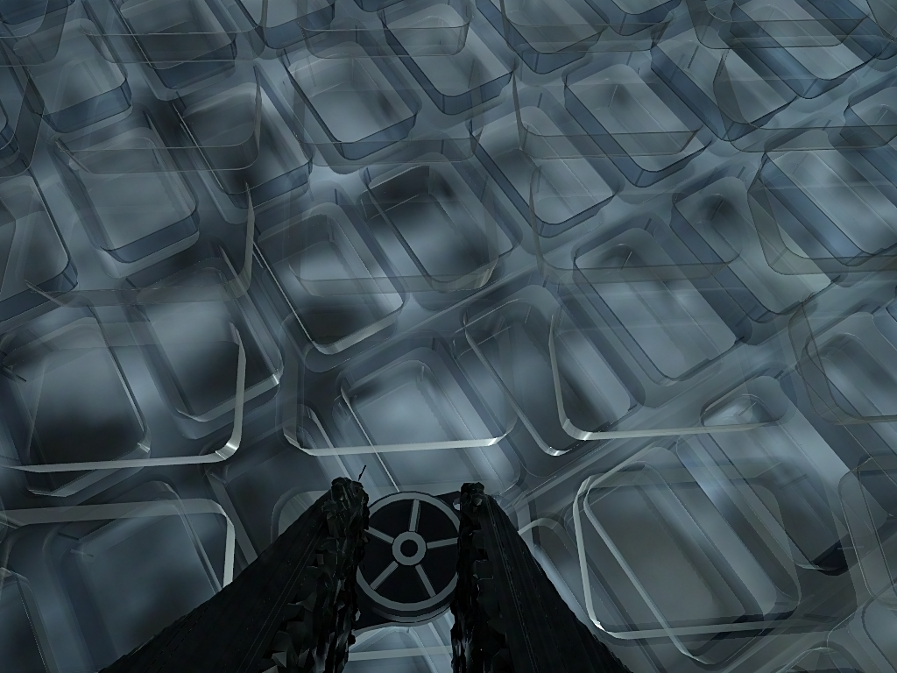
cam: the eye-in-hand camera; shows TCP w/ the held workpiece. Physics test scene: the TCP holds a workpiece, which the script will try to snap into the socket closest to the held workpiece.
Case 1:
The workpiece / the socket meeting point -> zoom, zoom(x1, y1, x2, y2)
zoom(80, 183, 570, 673)
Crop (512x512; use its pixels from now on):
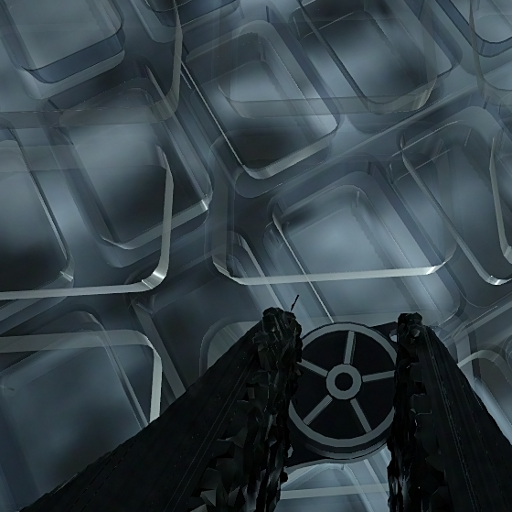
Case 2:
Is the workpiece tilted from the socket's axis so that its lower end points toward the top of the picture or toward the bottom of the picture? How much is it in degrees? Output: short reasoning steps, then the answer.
Lower end at (343, 395)
10 mm back along its center line: (343, 373)
If it were straight, that would be at (342, 388)
The difference has a component of 14.7 px toward the top of the picture
At about 7.64 px/mm, that's 14.7 / 7.64 = 1.9 mm
Its rear end leans asin(1.9 / 10) = 11° that way, so its lower end points toward the bottom of the picture
Answer: down, 11 degrees
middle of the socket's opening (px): (341, 400)
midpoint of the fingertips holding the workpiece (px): (346, 351)
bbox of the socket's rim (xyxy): [198, 304, 489, 508]
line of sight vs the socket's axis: 5 degrees
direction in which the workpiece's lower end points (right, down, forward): [-0.05, 0.58, 0.81]
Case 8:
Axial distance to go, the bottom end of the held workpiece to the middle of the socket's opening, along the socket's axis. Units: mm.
Hard to tell from nearly end-on: roughly 0 to 12 mm. A side view would settle it.
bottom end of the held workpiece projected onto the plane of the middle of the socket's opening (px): (344, 397)
